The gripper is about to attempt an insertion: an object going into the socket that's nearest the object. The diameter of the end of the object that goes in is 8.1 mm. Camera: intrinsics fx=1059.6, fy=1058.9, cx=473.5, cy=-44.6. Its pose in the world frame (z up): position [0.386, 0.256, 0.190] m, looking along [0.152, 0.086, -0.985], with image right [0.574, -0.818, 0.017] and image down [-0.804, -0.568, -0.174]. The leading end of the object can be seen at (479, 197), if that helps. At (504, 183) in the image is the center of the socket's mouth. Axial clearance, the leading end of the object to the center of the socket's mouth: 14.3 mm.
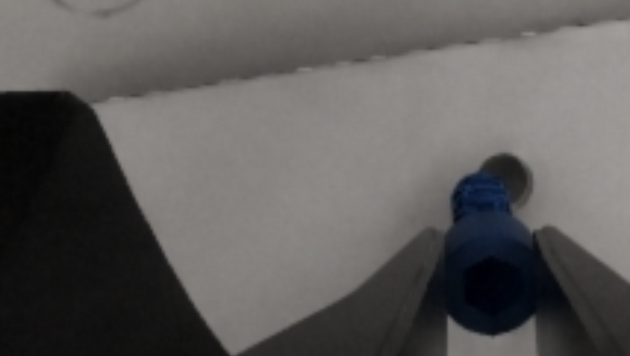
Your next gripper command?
Swing the object's rear end 18° toward the top of the picture, pivoting on its leading end. Shift the object 4 mm to the right and 2 mm toward the top of the picture. Then push it straight in.
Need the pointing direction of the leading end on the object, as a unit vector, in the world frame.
[0.24, 0.21, -0.95]
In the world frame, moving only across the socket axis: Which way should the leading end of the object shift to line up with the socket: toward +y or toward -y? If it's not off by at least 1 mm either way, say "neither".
-y
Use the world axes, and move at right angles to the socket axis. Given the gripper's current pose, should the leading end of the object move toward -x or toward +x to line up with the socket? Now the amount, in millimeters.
4 mm +x
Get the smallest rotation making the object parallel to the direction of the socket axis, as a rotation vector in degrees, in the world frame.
[-12, 14, 0]
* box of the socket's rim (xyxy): [475, 153, 533, 212]
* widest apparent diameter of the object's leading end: 57 px
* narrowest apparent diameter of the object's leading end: 54 px
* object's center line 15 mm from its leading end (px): (485, 240)
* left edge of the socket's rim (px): (475, 183)
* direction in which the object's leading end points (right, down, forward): [-0.05, -0.14, 0.99]
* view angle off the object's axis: 21°
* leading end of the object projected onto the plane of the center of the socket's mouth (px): (477, 193)
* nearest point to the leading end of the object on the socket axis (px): (508, 186)
